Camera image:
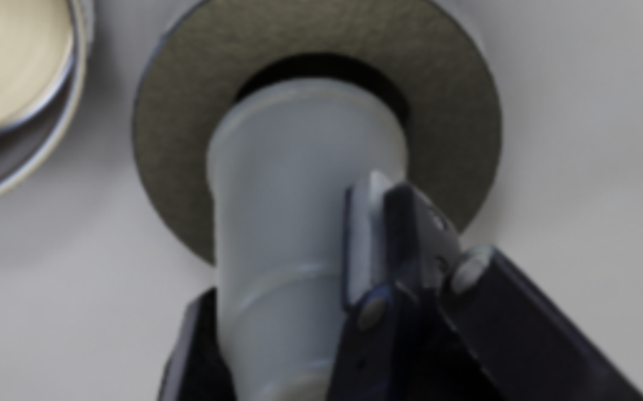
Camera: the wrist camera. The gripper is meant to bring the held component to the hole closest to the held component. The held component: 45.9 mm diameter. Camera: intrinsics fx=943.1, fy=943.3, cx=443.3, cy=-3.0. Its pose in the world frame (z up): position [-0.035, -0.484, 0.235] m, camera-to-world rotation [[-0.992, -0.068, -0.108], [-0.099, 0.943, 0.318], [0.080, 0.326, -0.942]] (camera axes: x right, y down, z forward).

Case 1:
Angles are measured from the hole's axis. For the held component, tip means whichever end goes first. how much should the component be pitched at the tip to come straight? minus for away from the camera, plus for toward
-11°

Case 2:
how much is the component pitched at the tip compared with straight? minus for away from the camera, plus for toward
+11°

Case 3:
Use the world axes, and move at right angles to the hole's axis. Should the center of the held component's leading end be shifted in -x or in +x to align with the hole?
-x

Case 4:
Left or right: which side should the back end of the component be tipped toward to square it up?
Left

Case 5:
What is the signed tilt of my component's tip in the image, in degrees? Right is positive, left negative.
-7°

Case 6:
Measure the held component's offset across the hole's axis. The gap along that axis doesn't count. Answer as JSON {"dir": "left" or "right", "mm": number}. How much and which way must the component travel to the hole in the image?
{"dir": "right", "mm": 2.5}

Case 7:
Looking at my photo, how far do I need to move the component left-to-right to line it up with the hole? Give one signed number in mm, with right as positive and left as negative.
+2.5 mm

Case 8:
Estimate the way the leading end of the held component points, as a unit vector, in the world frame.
[0.11, -0.19, -0.98]

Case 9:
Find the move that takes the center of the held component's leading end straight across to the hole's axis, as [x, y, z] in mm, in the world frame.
[-2.5, -0.2, 0.0]
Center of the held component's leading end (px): x=308, y=155
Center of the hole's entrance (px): x=320, y=141
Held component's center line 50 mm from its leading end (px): x=321, y=324
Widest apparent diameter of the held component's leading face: 198 px
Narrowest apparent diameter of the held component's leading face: 152 px
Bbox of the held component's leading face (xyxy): [207, 75, 404, 228]
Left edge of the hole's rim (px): x=222, y=133
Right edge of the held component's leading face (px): x=404, y=156
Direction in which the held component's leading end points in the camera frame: [-0.17, -0.50, 0.85]
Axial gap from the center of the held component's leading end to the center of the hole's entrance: 6.9 mm
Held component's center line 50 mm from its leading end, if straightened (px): x=293, y=286
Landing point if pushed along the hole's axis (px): x=309, y=141
